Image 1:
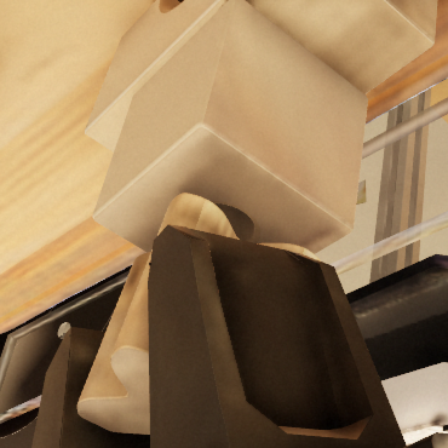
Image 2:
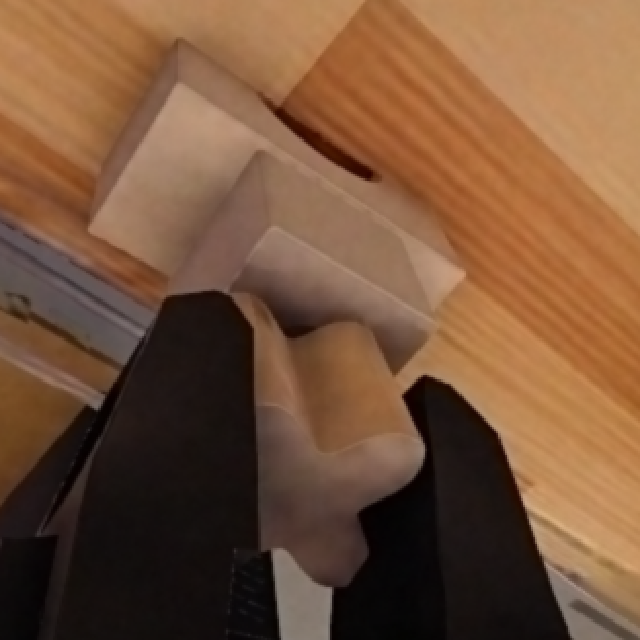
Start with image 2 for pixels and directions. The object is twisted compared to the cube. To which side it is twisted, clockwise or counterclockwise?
Counterclockwise

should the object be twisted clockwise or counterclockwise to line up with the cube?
clockwise

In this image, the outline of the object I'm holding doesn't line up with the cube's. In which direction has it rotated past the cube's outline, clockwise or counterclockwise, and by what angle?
Counterclockwise, 14°.

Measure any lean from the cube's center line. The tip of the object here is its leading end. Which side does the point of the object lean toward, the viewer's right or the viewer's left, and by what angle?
The viewer's left, 3°

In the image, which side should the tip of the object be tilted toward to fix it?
Right

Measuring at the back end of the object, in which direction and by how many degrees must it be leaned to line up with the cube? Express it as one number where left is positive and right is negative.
+3°

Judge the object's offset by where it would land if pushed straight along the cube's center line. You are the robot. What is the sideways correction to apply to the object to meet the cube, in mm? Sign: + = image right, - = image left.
+4.8 mm

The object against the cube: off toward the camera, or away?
away

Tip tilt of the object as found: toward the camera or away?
As found, the tip is tilted 3° away from the camera.

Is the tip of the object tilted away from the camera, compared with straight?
Yes
